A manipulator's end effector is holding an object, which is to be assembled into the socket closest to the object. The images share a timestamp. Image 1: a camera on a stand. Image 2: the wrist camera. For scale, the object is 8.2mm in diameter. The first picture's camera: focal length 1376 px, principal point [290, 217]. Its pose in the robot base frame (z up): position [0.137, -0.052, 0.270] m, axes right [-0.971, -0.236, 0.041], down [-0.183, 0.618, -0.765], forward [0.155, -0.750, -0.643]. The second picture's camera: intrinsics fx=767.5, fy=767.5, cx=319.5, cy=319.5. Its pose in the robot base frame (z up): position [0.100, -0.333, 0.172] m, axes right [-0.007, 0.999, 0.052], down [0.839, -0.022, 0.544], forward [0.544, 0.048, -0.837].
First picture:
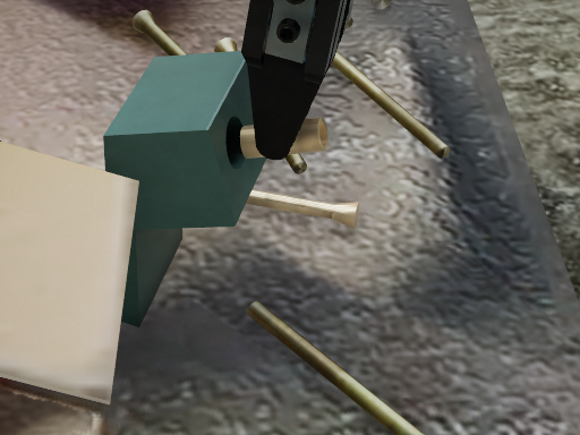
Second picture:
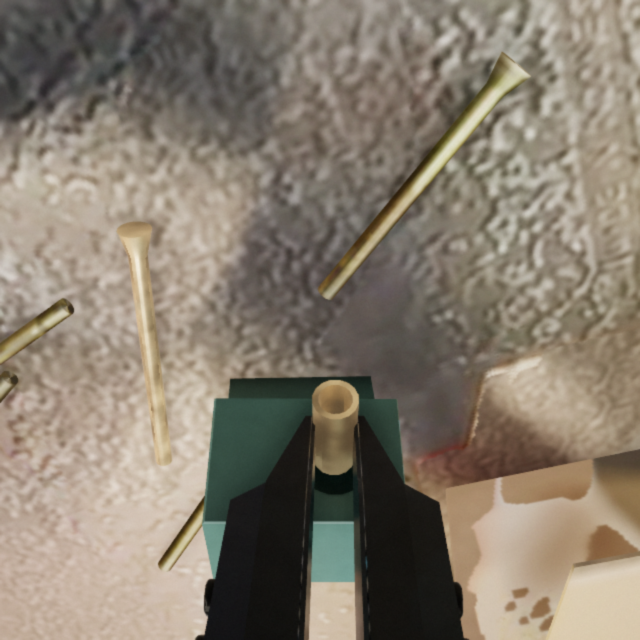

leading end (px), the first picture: [246, 142]
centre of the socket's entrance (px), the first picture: [235, 142]
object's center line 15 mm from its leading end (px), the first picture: [301, 136]
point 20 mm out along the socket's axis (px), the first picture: [310, 138]
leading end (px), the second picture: [334, 456]
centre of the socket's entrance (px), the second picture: [334, 463]
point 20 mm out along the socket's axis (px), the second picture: [338, 406]
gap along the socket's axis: 3 mm
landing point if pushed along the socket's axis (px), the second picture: [333, 463]
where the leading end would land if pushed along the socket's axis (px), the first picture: [236, 142]
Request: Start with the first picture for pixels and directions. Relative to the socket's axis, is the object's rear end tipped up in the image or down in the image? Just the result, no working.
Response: up
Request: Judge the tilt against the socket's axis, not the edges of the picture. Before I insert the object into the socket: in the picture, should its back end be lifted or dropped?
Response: Dropped
